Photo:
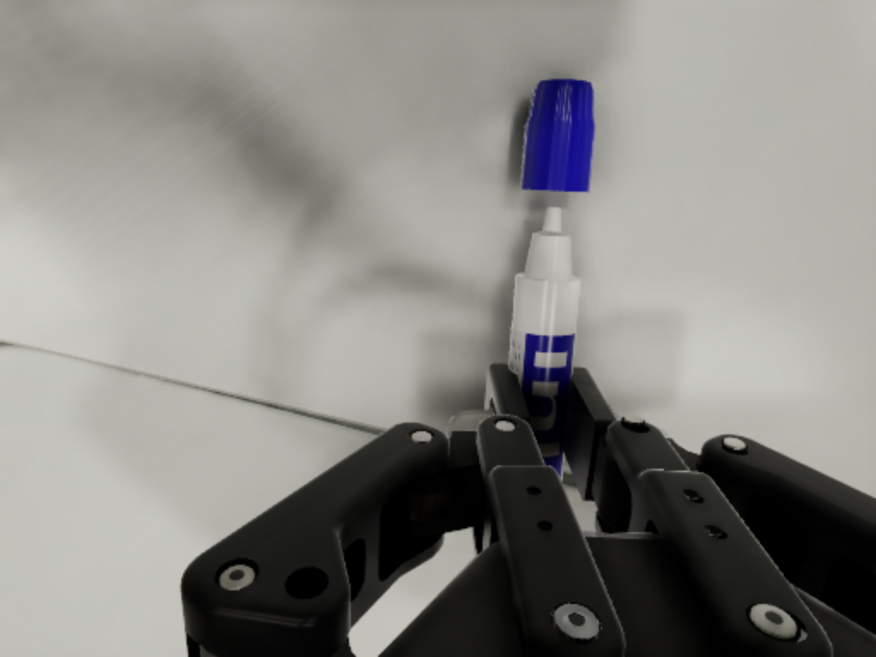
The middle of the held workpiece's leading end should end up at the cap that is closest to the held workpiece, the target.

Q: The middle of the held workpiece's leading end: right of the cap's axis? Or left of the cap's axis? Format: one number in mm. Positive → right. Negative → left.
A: 0
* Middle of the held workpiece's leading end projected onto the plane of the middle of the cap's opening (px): (555, 190)
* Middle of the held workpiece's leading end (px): (553, 207)
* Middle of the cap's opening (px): (554, 190)
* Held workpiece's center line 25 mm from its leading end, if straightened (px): (545, 300)
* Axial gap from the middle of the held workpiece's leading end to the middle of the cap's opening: 4 mm
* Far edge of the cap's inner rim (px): (554, 190)
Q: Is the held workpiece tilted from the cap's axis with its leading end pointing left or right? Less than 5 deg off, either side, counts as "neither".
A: neither
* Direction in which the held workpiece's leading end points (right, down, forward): [0.04, -0.97, -0.22]
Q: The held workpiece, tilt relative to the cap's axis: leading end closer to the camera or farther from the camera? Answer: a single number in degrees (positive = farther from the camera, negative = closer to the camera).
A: 1
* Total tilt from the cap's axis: 1 deg
